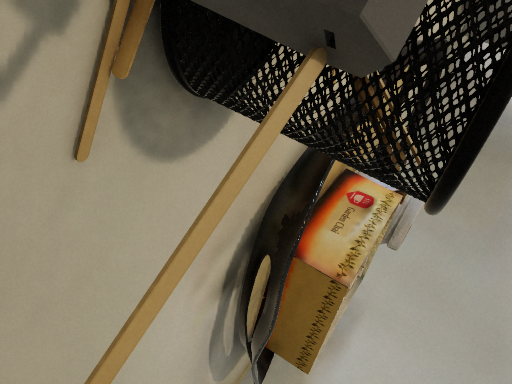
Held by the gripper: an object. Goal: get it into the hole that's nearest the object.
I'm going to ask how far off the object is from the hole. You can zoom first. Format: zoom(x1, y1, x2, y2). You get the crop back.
zoom(180, 0, 400, 220)
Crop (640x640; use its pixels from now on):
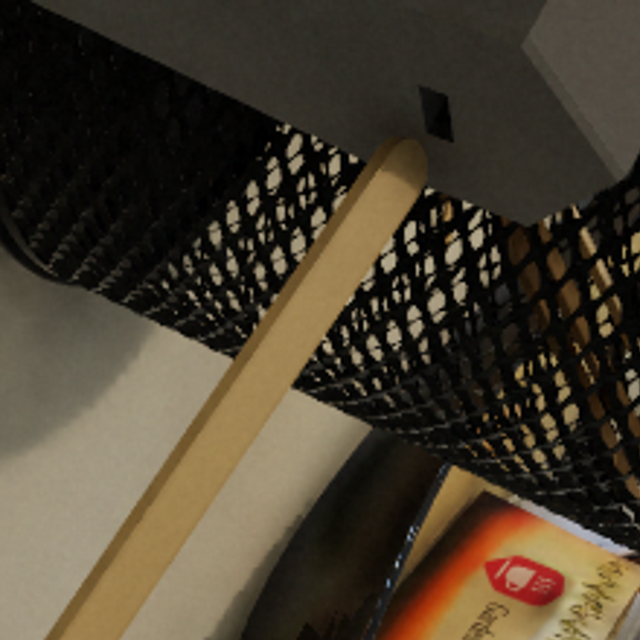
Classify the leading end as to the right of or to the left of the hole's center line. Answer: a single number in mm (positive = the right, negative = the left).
0
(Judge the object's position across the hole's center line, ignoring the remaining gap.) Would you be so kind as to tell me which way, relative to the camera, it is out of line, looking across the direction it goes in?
Away from the camera
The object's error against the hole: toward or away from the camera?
Away
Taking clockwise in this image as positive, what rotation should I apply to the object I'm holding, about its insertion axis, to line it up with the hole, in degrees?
+21°
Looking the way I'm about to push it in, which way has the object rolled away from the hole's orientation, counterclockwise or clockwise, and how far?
Counterclockwise, 21°.
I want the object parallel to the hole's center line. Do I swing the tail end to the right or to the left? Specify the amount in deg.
Right, 5°
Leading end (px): (416, 146)
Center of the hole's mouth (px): (436, 115)
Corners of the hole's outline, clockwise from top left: (417, 84), (447, 95), (454, 143), (426, 133)
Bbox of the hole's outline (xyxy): [417, 84, 454, 143]
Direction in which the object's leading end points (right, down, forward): [0.56, -0.83, 0.06]
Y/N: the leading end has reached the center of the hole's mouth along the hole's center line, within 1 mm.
Yes
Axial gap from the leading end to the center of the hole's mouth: 0 mm
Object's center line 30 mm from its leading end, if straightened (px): (196, 537)
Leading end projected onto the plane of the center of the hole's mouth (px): (417, 144)
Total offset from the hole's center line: 5 mm
